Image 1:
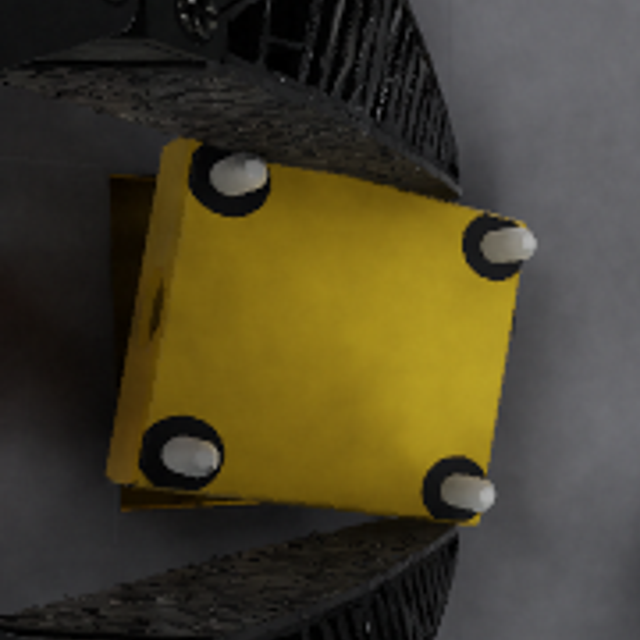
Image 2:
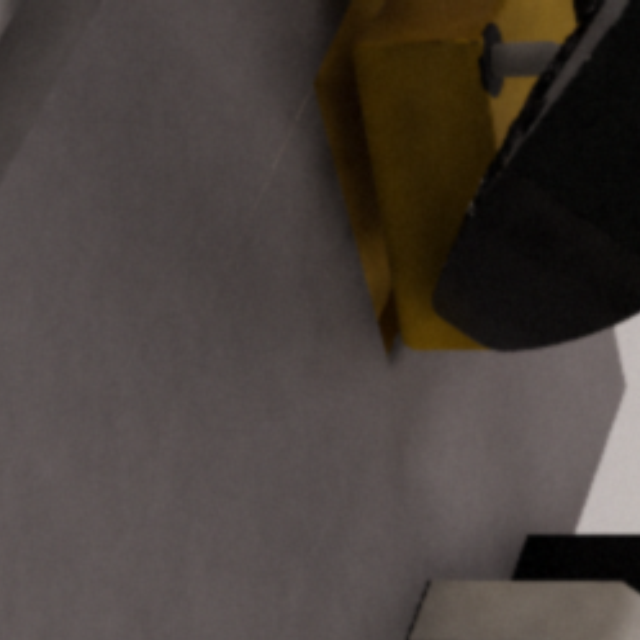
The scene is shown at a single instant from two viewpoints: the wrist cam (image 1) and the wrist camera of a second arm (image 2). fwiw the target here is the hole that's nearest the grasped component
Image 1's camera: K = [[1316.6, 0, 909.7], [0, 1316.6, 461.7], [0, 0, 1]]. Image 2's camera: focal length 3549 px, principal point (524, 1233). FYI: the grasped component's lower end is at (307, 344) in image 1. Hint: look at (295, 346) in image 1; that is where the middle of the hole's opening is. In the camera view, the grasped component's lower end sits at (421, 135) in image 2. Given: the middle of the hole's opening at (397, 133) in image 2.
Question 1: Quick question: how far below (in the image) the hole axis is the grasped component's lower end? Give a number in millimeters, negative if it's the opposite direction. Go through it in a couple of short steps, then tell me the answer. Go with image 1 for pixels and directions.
Leading end at (307, 344), hole at (295, 346)
Gap along the axis ≈ 3.5 mm
Pushed straight in, it lands at (300, 344)
Its miss has a component of 2.0 px up in the image
Scale that way ≈ 6.71 px/mm
Offset = 2.0 / 6.71 = 0.3 mm
Answer: -0.3

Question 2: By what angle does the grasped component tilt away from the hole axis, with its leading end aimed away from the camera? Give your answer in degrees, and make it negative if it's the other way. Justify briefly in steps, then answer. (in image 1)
Leading end at (307, 344)
30 mm back along its center line: (377, 343)
If it were straight, that would be at (374, 343)
The difference has a component of 2.4 px away from the camera
At about 7.85 px/mm, that's 2.4 / 7.85 = 0.3 mm
Its back end leans asin(0.3 / 30) = 1° that way, so its leading end points toward the camera
Answer: -1

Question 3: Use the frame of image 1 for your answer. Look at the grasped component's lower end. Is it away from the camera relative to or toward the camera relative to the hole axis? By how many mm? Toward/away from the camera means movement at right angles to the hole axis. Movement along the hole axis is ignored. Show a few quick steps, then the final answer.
Image 1: leading end at (307, 344), hole at (295, 346)
Image 2: leading end at (421, 135), hole at (397, 133)
Let g be the gap along the axis, d the offset away from image 1's camera, and s the offset downward in image 1
s ≈ -0.3 mm
In image 1 it looks 1.5 mm out along the axis: 0.26 g + 0.97 d = 1.5
In image 2 it looks 3.5 mm out along the axis: 0.94 g + 0.19 d - 0.28 s = 3.5
Solving: g = 3.5 mm, d = 0.6 mm
Answer: away, 0.6 mm

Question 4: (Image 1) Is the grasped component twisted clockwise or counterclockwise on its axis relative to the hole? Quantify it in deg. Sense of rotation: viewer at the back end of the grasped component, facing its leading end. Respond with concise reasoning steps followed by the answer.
Across its leading end, its midline runs from (281, 496) to (332, 193)
Matched to the hole, that would run from (311, 497) to (302, 187)
So it's rolled about 11° clockwise
Answer: clockwise, 11 degrees

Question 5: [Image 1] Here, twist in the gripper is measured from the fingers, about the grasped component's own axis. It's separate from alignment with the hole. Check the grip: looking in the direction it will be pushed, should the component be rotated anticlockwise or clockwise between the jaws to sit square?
It should be rotated anticlockwise between the jaws.
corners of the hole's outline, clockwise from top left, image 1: (104, 167), (451, 198), (456, 495), (117, 516)
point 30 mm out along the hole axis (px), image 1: (361, 346)
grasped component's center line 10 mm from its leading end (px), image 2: (486, 133)
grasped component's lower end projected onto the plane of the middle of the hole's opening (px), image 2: (398, 136)
